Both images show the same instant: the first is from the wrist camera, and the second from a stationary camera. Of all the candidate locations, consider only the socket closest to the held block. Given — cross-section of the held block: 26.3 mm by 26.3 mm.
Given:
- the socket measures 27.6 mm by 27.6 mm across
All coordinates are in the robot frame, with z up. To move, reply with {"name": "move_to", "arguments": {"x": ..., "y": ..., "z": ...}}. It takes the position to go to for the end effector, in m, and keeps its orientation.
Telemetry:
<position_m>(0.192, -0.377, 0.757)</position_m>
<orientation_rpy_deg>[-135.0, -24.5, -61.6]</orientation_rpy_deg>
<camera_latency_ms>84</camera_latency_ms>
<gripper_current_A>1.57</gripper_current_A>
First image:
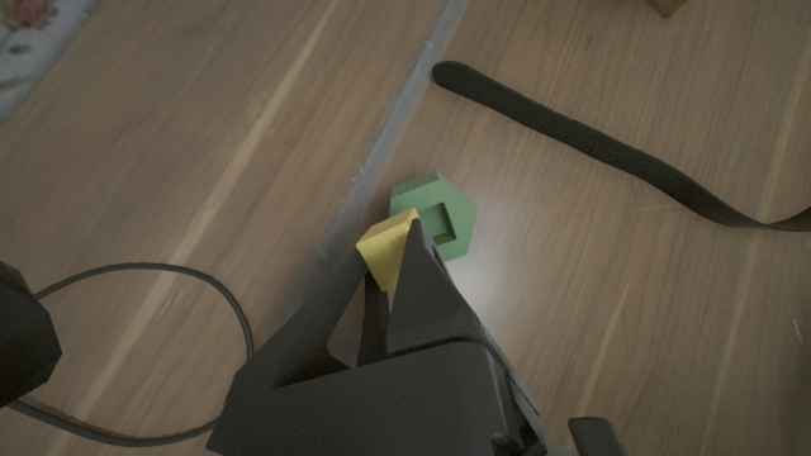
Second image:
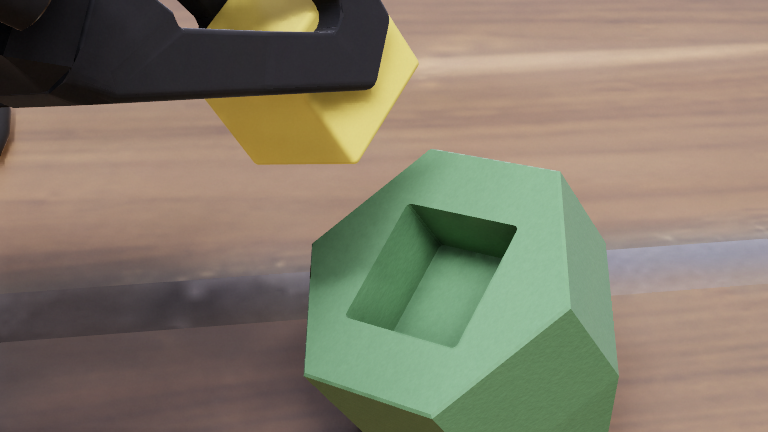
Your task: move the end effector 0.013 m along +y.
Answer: {"name": "move_to", "arguments": {"x": 0.192, "y": -0.364, "z": 0.757}}
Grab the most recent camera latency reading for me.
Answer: 84 ms
